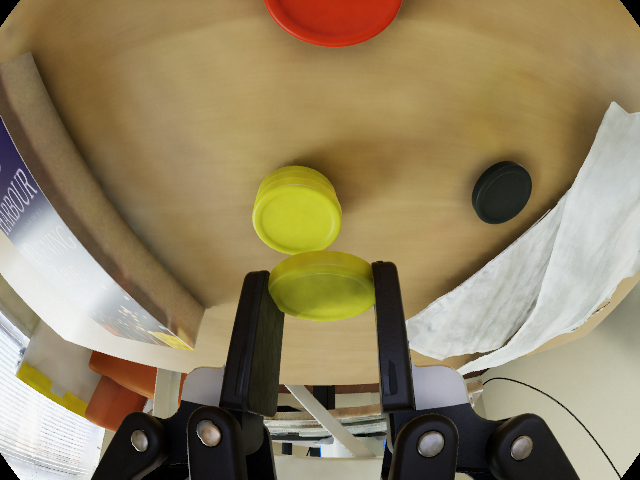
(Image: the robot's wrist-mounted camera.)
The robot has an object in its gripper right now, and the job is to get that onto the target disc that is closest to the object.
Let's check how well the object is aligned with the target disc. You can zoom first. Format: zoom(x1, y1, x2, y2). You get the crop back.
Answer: zoom(180, 130, 410, 360)
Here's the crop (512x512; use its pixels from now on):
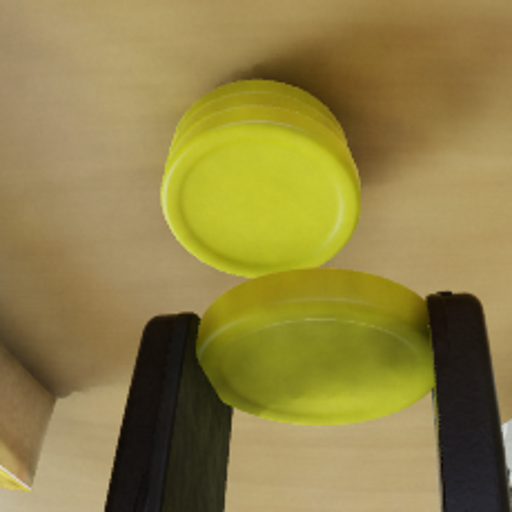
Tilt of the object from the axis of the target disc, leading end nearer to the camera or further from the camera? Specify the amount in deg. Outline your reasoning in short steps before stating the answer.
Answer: If it were straight, the object would be seen about 52° from end-on
It's seen about 58° from end-on
Its rear end leans 58 - 52 = 6° further from the camera, so its leading end points nearer to the camera
Answer: nearer, 6°
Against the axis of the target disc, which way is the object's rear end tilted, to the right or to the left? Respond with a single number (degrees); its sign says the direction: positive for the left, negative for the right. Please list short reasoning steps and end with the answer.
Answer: Leading end at (320, 340)
10 mm back along its center line: (319, 409)
If it were straight, that would be at (320, 404)
The difference has a component of 0.1 px to the left
At about 8.27 px/mm, that's 0.1 / 8.27 = 0.0 mm
Its rear end leans asin(0.0 / 10) = 0° that way
Answer: 0
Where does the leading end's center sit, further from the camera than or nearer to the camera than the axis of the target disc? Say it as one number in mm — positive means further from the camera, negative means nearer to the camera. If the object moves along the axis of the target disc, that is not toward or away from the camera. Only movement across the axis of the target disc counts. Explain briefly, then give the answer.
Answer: Leading end at (320, 340), target disc at (259, 210)
Gap along the axis ≈ 23.3 mm
Pushed straight on, it lands at (318, 224)
Its miss has a component of 11.1 px further from the camera
Scale that way ≈ 4.89 px/mm
Offset = 11.1 / 4.89 = 2.3 mm
Answer: +2.3
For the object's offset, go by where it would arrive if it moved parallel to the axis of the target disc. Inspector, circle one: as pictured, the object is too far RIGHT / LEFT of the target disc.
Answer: Right
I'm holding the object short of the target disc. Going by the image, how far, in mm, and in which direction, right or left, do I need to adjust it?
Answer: 9.4 mm, left
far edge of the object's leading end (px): (312, 394)
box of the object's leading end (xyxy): [198, 263, 441, 393]
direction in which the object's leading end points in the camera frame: [0.01, -0.75, 0.66]
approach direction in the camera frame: [0.00, -0.67, 0.74]
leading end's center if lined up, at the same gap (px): (248, 325)
